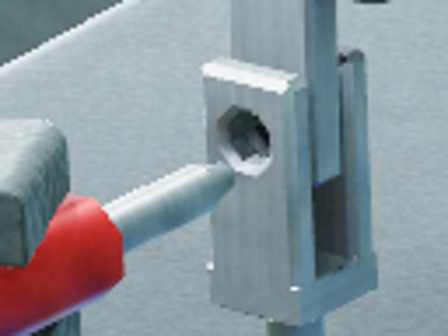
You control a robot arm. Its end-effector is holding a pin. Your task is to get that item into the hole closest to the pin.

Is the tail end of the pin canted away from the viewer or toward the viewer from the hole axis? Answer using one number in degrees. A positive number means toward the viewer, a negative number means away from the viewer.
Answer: +2

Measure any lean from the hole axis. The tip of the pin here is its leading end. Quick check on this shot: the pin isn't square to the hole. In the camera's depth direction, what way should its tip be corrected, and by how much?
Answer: Toward the camera, 2°

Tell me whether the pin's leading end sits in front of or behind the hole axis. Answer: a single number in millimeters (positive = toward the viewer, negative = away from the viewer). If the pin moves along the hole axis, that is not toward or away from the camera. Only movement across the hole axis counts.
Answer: +4

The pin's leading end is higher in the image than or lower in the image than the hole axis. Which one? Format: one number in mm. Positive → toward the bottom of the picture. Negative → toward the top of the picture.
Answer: +2

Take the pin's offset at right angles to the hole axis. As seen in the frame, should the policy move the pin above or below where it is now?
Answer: Above

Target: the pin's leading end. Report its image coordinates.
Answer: (226,176)

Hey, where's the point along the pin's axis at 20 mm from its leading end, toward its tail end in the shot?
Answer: (96,238)

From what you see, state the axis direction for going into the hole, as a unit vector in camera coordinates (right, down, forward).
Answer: [0.66, -0.30, 0.69]

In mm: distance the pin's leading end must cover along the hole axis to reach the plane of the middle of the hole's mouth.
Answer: 9 mm

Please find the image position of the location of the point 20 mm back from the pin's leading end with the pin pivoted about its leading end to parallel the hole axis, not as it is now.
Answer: (89,238)

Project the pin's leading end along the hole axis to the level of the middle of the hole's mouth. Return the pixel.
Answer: (283,150)

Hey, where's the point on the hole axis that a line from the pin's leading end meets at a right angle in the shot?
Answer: (188,165)
